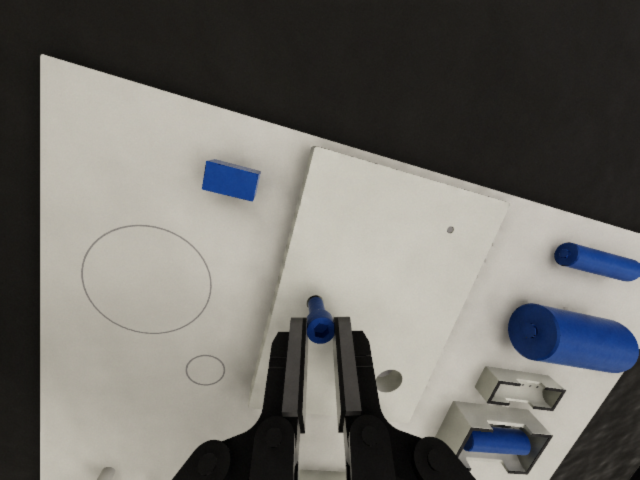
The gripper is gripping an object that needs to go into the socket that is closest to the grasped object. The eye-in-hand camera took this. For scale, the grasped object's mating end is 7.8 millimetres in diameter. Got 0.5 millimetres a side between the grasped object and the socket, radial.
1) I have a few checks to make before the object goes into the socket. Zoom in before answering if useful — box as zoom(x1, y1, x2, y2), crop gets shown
zoom(260, 260, 360, 360)
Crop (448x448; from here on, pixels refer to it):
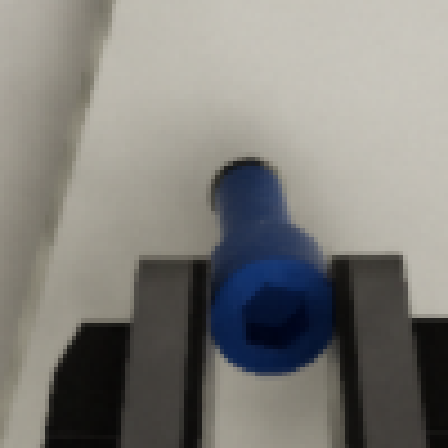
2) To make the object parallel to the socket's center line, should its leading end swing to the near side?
Yes
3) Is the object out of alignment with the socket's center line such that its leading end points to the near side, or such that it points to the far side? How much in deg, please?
6° to the far side
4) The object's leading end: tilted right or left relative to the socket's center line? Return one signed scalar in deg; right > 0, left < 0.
0
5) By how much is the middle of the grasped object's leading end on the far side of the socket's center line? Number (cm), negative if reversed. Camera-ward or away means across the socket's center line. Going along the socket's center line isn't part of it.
-0.2
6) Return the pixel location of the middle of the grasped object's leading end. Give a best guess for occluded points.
(249, 195)
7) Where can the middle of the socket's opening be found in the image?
(247, 194)
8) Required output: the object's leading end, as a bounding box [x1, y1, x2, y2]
[214, 163, 283, 226]
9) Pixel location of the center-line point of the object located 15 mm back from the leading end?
(262, 258)
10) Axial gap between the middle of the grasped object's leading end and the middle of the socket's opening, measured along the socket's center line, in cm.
0.3 cm
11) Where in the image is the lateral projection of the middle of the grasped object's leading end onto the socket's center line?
(250, 206)
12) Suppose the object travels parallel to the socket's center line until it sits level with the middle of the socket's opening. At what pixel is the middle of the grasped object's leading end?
(246, 182)
